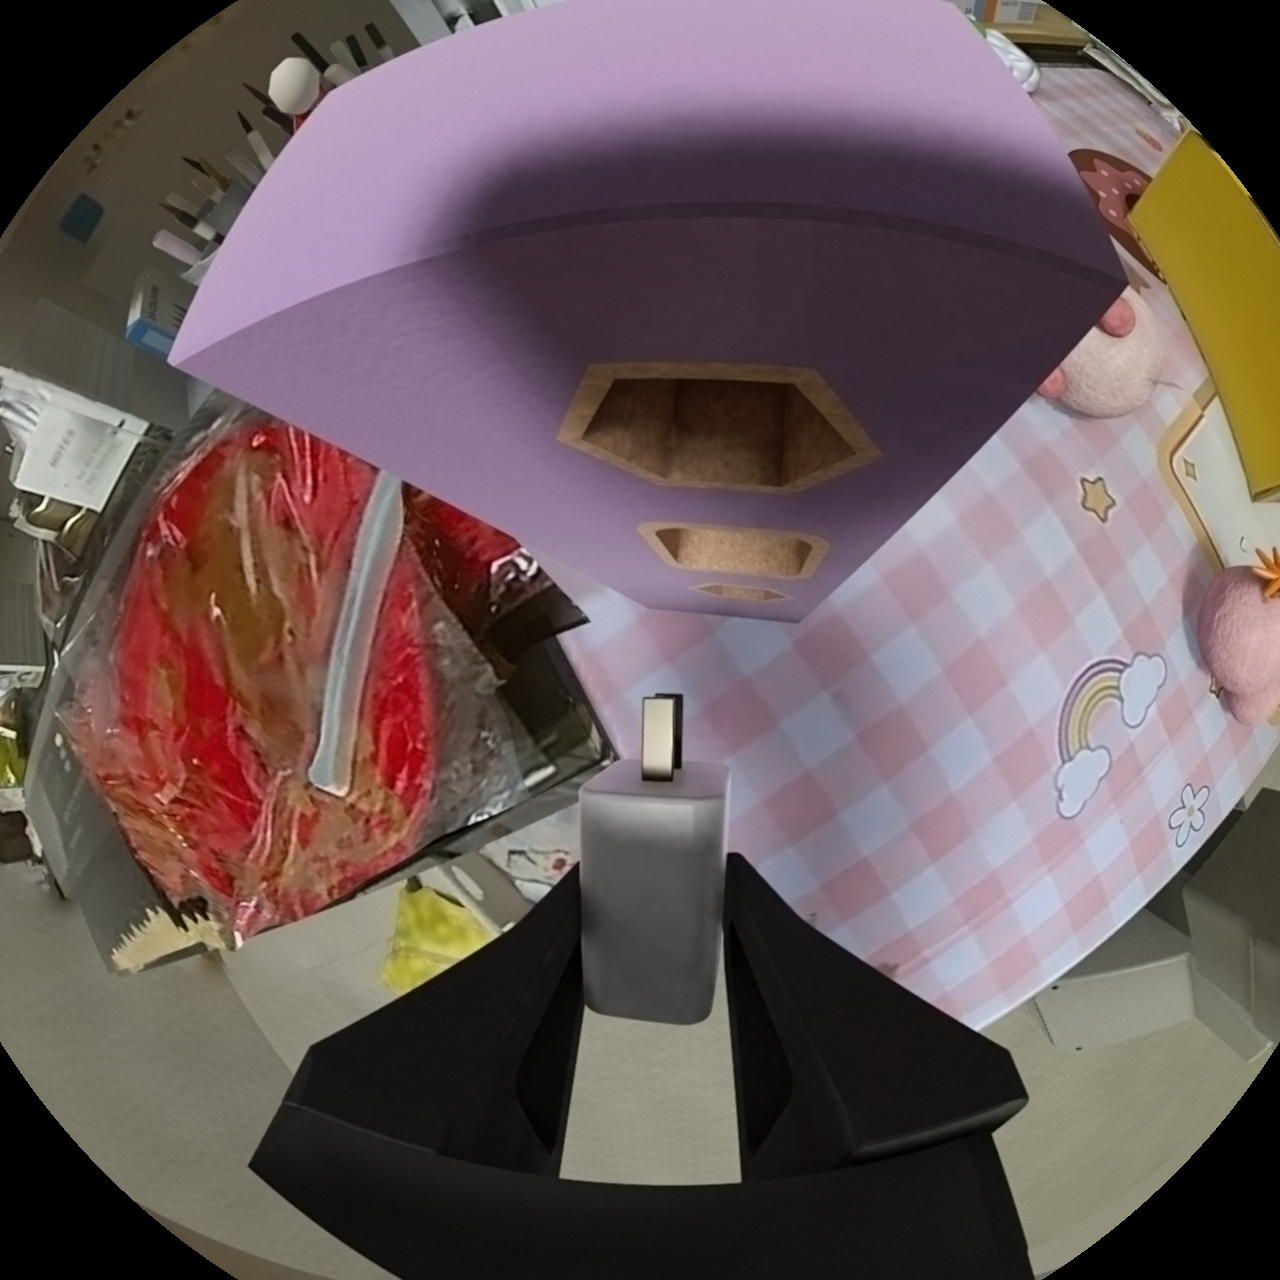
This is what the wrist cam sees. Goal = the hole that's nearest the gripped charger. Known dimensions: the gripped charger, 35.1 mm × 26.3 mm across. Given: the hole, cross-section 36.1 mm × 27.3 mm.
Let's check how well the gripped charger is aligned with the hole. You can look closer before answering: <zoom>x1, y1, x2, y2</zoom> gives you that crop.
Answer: <zoom>370, 410, 1050, 1090</zoom>
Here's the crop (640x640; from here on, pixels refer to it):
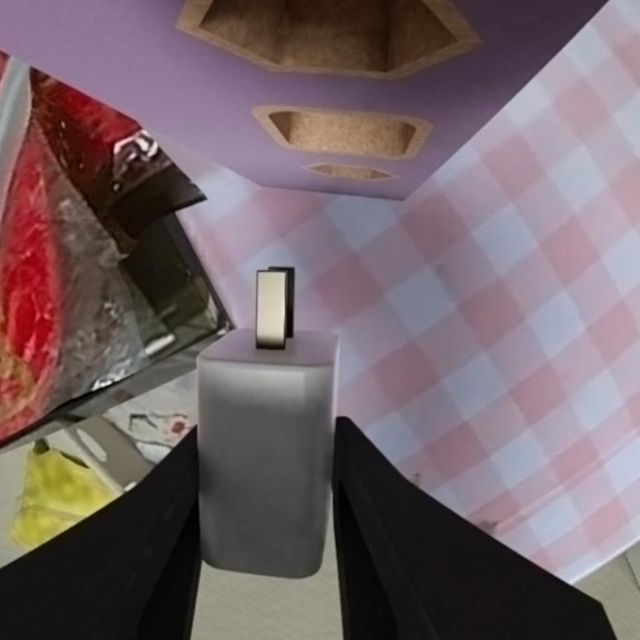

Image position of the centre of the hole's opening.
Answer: [344, 136]

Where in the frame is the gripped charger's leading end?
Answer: [276, 268]

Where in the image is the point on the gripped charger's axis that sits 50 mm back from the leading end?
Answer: [272, 484]

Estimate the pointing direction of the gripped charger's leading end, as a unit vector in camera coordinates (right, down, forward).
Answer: [0.01, -1.00, 0.05]

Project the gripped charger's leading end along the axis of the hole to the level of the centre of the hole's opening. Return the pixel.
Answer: [291, 133]

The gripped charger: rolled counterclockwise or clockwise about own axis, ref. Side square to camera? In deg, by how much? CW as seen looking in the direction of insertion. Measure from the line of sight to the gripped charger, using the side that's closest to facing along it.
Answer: Counterclockwise, 9.2 deg

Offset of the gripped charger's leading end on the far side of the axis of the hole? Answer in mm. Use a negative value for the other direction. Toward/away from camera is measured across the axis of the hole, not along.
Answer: 2

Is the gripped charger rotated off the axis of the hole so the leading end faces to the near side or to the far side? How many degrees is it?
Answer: Far side, 0.6 deg

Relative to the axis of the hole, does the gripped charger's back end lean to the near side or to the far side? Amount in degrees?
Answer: Near side, 0.6 deg

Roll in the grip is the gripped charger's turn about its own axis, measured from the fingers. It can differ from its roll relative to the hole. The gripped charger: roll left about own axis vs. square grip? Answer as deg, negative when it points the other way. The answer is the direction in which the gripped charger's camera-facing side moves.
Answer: 9.3

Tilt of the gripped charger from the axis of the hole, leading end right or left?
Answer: Left

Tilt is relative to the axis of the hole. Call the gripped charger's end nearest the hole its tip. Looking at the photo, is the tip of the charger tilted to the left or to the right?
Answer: To the left.

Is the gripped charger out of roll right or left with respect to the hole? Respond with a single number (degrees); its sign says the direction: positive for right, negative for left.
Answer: 0.4
